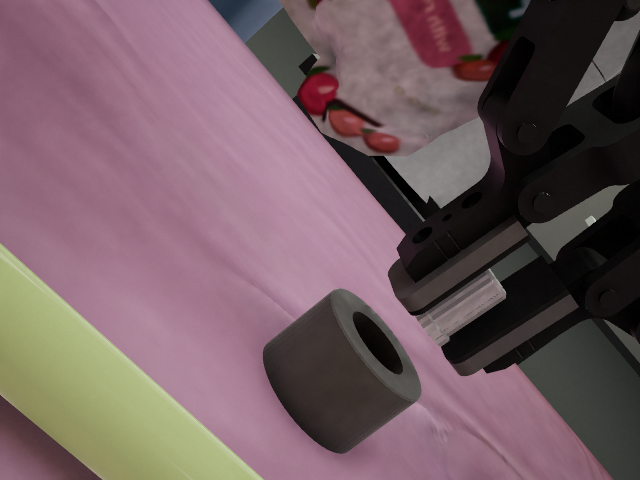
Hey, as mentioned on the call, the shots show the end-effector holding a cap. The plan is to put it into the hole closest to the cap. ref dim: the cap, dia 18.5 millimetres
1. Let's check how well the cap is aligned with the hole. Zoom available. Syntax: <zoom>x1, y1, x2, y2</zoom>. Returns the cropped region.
<zoom>290, 210, 530, 450</zoom>
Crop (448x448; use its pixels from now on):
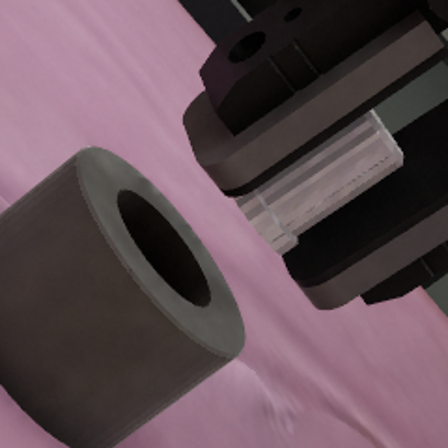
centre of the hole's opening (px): (164, 247)
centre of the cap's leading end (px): (245, 203)
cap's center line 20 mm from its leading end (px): (356, 127)
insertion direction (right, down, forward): [-0.74, 0.61, 0.27]
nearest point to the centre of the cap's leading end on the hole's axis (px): (232, 195)
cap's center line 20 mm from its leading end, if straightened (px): (350, 123)
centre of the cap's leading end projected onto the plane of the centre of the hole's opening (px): (178, 255)
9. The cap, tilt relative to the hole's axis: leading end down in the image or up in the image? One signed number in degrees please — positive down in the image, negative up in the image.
-3
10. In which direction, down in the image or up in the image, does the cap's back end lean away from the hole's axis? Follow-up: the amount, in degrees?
down, 3°
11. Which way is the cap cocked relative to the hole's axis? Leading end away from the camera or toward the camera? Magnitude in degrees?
toward, 6°
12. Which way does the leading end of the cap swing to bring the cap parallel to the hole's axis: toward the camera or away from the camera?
away
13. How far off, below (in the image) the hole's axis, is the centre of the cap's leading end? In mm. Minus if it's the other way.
2.2
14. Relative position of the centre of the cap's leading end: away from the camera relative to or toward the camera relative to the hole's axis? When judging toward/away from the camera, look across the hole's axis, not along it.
away
